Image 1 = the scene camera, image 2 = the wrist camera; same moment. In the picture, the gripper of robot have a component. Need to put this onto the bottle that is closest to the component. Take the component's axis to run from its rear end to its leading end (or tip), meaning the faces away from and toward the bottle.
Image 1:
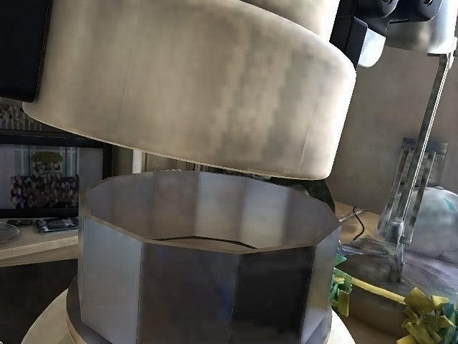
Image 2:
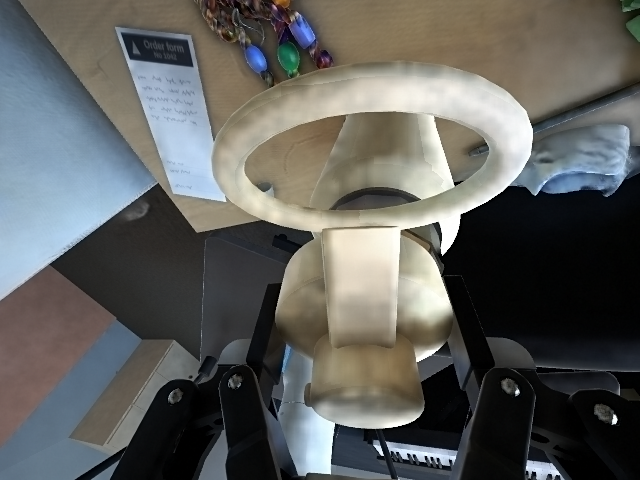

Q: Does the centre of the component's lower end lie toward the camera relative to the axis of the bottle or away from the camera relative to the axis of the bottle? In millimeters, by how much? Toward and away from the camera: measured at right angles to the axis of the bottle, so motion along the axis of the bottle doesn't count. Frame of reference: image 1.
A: away, 0.7 mm

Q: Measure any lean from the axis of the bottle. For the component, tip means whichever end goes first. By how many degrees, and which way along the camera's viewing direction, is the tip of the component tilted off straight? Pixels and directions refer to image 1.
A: 3.0° toward the camera

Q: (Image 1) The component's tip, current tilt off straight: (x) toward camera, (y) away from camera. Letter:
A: x

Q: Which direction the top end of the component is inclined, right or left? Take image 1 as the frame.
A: It is inclined to the right.

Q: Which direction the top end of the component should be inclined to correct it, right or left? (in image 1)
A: It should be inclined to the left.
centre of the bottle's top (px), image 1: (211, 198)
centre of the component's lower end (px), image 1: (185, 142)
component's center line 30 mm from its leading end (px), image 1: (211, 17)
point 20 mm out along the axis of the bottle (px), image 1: (219, 119)
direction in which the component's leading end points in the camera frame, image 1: [-0.22, 0.96, 0.14]
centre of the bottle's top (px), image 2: (375, 272)
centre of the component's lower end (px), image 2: (359, 286)
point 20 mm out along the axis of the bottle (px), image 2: (372, 304)
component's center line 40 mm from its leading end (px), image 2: (362, 373)
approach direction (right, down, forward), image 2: [0.21, -0.64, 0.74]
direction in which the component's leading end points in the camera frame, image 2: [0.08, -0.64, 0.76]
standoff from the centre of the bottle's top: 13.6 mm
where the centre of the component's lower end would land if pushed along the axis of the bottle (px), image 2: (361, 265)
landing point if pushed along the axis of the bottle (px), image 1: (181, 194)

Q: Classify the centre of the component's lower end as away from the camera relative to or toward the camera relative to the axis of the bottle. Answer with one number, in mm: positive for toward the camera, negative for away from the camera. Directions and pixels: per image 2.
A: 3.4

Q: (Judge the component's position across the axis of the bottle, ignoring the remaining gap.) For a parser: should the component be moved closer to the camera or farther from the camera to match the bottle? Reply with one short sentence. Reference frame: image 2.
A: It should be moved farther from the camera.

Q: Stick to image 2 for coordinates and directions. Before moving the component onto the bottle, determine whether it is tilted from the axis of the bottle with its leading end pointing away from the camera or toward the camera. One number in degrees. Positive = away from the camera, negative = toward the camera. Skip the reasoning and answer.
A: 0.2

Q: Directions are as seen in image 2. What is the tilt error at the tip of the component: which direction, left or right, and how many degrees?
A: Left, 7.8°
